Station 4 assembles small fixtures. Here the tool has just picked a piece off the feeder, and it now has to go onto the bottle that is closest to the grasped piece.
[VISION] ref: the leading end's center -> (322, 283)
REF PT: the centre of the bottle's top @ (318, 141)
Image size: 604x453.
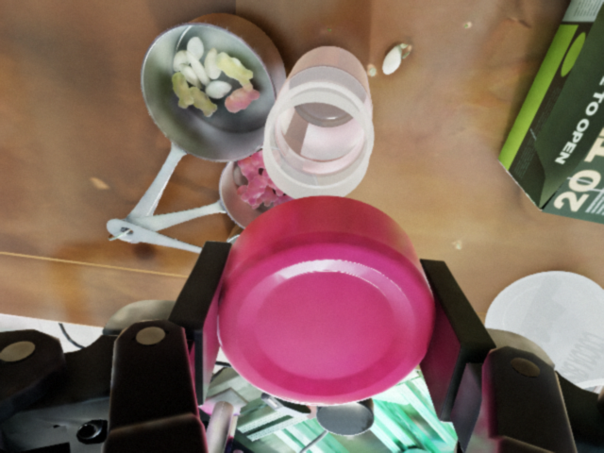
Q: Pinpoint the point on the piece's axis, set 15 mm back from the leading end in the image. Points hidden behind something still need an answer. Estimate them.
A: (324, 319)
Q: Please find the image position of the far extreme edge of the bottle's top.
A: (312, 189)
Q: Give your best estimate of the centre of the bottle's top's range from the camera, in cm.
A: 19.9 cm
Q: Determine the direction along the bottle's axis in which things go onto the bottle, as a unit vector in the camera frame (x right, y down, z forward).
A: [0.10, -0.51, 0.85]
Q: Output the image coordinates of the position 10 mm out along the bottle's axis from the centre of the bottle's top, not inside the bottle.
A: (316, 149)
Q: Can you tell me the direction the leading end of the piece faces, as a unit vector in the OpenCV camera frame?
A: [0.01, -0.47, 0.88]
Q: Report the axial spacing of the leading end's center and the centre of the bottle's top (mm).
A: 95.9
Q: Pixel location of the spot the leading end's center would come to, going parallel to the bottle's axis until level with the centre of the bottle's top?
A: (333, 154)
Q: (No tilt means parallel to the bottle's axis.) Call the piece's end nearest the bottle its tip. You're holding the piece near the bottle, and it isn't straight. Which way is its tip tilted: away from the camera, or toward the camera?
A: away
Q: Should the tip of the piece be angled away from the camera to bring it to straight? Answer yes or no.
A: no
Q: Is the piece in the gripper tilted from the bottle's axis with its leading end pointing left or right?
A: Left
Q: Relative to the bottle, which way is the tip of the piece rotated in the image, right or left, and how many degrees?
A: Left, 4.9 degrees
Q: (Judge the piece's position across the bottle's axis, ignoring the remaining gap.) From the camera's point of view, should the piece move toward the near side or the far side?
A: Toward the near side.
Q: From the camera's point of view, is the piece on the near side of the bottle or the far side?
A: The far side.
